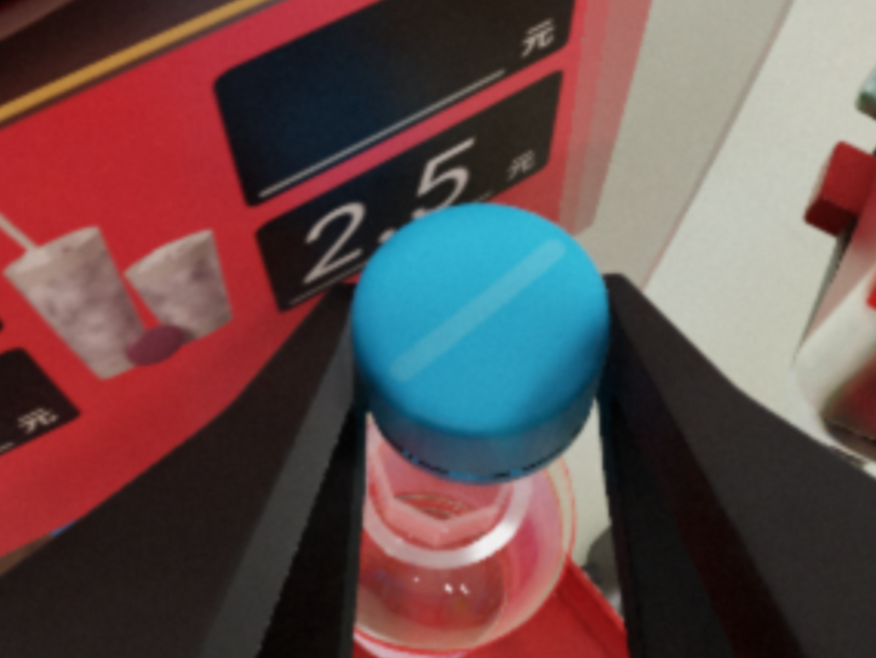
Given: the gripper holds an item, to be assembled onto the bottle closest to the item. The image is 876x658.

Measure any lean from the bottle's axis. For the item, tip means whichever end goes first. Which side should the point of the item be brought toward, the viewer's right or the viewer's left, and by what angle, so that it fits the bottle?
The viewer's left, 5°
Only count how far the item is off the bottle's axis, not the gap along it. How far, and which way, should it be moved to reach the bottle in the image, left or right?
3 mm left
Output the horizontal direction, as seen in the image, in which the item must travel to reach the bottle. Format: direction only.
left
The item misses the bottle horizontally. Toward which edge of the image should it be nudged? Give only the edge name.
left
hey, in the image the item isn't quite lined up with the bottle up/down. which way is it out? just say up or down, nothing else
up
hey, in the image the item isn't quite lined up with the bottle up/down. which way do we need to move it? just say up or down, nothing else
down
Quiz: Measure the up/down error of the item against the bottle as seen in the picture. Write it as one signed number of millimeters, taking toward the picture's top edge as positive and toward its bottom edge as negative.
+3 mm
